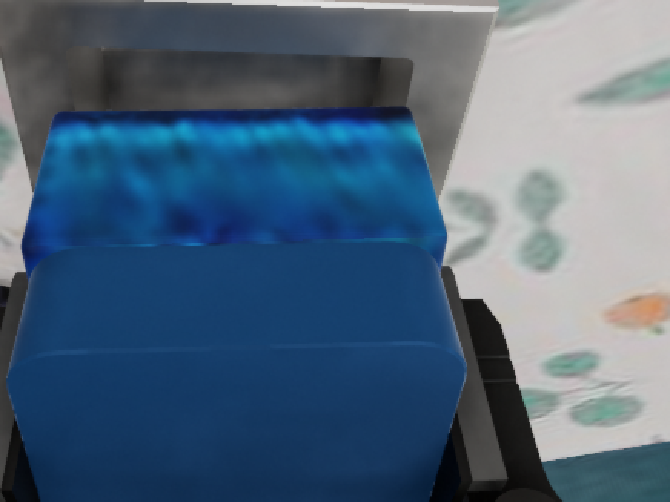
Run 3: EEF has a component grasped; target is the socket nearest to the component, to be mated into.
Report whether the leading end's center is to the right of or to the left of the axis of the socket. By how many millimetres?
Left, 0.1 mm
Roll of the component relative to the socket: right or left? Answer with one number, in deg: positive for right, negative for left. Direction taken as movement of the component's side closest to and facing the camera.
-1.0
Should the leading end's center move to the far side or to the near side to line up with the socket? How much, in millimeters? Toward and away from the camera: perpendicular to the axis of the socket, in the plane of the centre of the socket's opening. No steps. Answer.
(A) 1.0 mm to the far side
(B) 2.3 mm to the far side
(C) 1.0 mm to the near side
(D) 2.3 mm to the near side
C
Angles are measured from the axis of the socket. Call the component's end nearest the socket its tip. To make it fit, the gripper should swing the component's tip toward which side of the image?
Right
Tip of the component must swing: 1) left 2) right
2
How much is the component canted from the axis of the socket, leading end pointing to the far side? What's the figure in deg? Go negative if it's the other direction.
5.8
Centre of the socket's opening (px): [237, 167]
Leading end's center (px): [234, 226]
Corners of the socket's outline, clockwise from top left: [63, 45], [417, 58], [371, 260], [98, 251]
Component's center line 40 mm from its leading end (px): [239, 414]
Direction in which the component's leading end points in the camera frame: [-0.04, -0.58, 0.81]
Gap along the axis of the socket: 14.7 mm
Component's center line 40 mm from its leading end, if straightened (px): [226, 427]
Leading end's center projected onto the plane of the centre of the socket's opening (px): [237, 170]
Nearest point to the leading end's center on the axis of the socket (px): [235, 223]
